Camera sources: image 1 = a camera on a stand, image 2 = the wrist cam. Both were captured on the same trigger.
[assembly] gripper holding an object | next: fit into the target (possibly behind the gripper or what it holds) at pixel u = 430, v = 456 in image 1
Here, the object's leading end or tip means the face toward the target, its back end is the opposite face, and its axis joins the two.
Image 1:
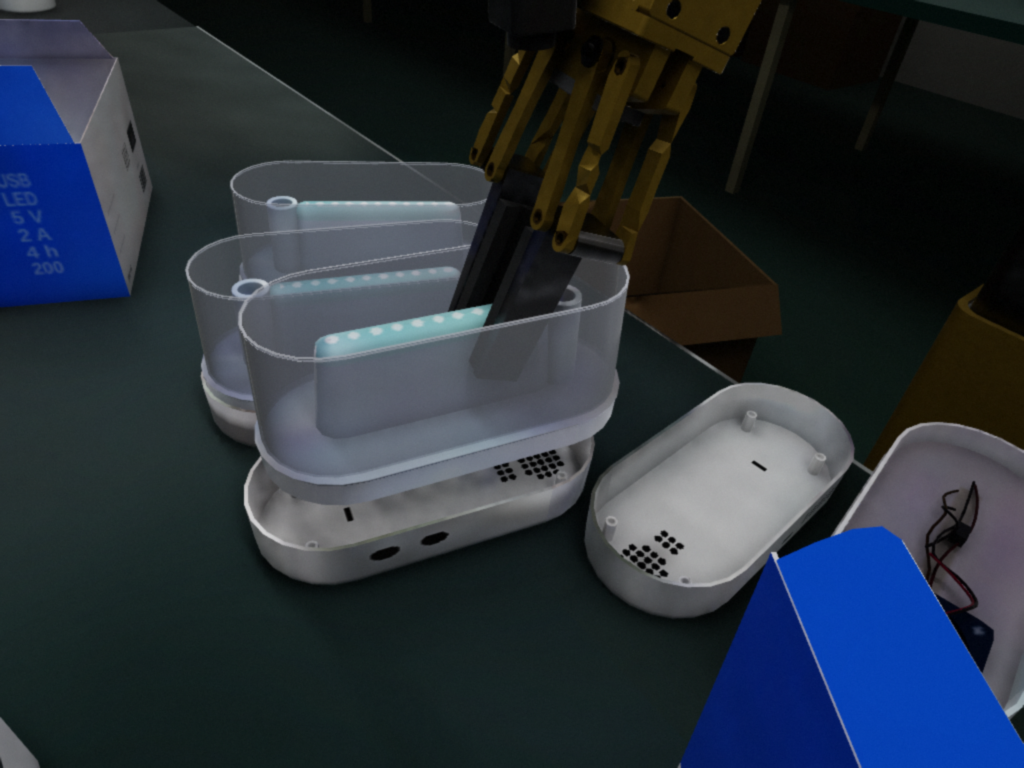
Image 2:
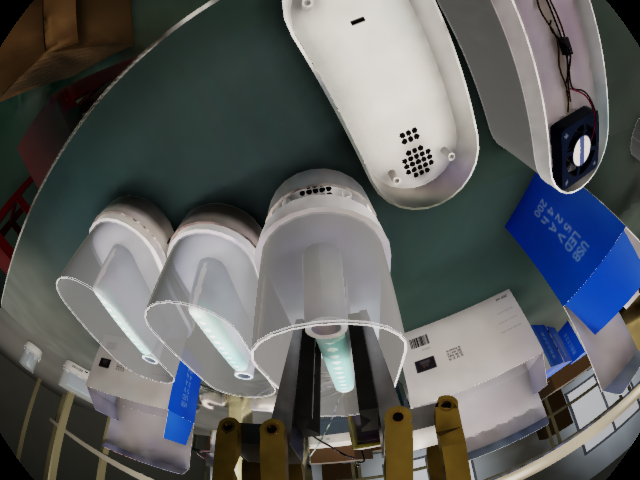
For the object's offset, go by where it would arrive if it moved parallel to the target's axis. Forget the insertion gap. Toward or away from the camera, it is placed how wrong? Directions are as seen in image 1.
Too far away from the camera
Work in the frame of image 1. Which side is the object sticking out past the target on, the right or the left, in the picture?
right
